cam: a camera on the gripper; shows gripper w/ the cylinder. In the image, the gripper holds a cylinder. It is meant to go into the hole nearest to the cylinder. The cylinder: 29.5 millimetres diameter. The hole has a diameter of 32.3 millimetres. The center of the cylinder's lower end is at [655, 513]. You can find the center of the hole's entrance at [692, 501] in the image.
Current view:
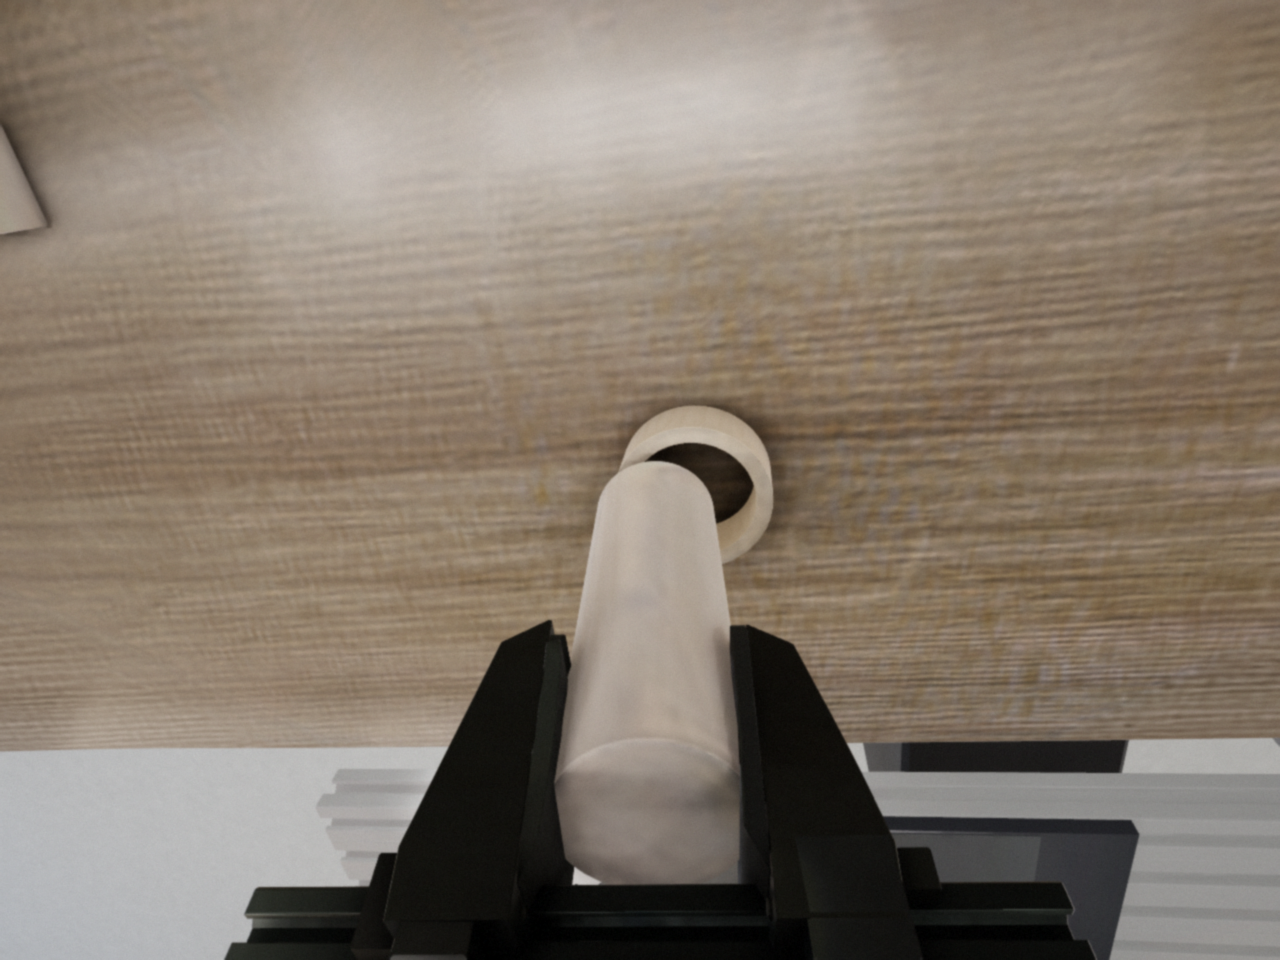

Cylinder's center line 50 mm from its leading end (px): [653, 634]
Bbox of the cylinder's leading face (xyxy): [597, 460, 713, 563]
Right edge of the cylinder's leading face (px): [712, 521]
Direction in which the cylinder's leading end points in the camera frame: [0.03, -0.42, 0.91]
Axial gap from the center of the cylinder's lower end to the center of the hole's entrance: 5.1 mm
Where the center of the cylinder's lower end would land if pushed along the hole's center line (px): [657, 504]

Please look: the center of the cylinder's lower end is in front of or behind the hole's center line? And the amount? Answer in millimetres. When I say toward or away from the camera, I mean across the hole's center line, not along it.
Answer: Behind, 2.6 mm

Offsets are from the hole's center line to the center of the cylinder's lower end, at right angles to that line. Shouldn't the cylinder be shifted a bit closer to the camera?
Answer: Yes

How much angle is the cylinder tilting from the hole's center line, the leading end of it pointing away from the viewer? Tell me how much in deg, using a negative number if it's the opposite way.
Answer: +2

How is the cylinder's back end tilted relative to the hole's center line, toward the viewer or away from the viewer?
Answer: Toward

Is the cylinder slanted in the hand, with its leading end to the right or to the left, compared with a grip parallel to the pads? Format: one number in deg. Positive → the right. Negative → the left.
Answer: 0

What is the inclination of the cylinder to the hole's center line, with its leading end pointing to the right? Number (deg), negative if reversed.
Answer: -5

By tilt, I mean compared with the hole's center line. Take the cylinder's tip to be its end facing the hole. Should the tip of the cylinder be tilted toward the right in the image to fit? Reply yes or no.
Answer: yes

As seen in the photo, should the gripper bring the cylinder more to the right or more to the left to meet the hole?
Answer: It should bring it more to the right.

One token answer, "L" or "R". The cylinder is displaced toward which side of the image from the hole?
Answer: L
